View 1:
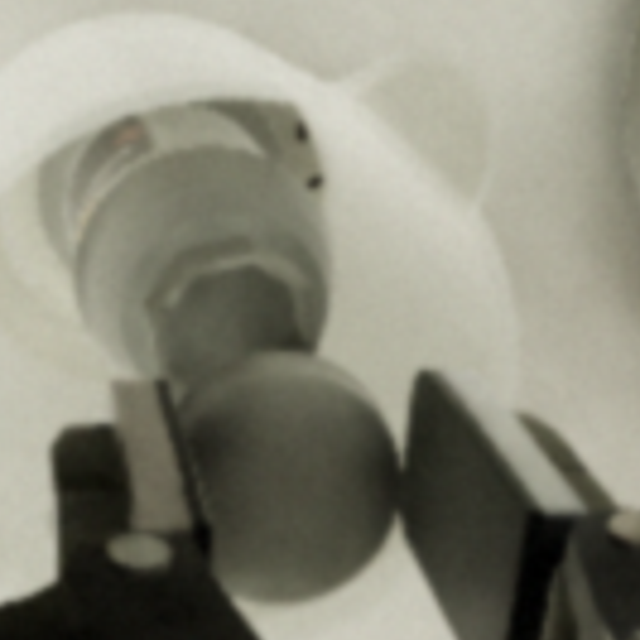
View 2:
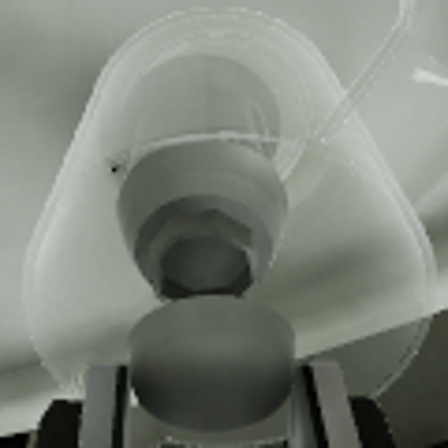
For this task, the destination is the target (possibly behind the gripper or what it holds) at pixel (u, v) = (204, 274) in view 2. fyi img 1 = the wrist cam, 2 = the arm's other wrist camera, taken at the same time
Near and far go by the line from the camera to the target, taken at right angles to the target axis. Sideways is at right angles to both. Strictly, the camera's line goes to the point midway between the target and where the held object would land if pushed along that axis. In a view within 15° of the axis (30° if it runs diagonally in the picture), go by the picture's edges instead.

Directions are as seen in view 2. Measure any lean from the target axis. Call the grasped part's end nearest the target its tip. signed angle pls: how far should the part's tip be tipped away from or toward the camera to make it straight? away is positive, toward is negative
+10°
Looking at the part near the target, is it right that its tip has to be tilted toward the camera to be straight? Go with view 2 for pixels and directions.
No
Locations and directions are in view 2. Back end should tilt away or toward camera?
toward
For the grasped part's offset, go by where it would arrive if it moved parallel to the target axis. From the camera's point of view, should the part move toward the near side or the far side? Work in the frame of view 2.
Toward the far side.
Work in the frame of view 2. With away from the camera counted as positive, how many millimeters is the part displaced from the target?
-5.4 mm
